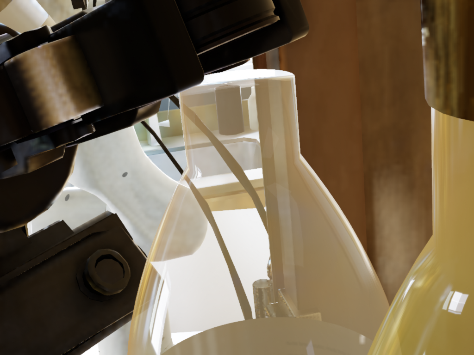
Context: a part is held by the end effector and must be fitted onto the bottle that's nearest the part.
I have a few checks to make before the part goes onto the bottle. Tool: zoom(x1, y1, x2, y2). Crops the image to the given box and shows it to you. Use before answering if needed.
zoom(50, 0, 330, 280)
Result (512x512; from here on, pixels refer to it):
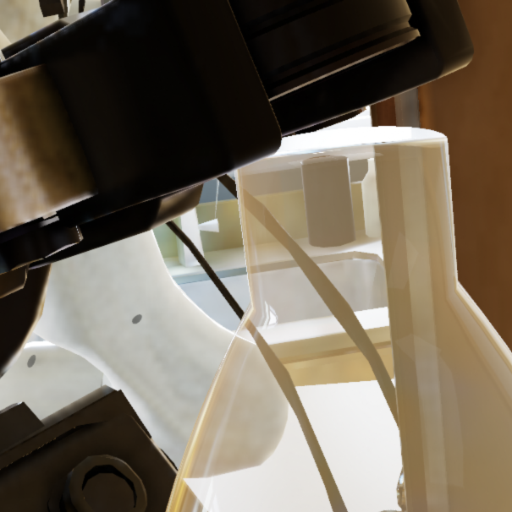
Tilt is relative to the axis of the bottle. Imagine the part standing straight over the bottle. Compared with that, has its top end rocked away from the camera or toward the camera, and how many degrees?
Away from the camera, 9 degrees.
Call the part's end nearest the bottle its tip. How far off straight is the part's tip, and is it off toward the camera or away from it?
9°, toward the camera
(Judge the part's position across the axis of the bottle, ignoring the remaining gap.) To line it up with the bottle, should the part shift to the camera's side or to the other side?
the camera's side
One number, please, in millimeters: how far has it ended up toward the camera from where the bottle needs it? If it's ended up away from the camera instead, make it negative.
-2 mm
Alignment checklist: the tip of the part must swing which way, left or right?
left
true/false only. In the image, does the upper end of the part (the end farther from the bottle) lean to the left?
true
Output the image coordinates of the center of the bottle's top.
(340, 148)
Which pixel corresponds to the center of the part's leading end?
(303, 88)
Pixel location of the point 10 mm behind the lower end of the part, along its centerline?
(268, 7)
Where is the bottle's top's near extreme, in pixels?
(343, 171)
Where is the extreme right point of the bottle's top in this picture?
(448, 137)
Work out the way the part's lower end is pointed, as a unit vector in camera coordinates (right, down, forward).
[0.39, 0.91, 0.15]
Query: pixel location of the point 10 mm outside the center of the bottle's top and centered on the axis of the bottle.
(331, 62)
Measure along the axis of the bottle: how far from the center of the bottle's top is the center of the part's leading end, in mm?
7 mm
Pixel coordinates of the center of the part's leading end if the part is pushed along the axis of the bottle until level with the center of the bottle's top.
(309, 148)
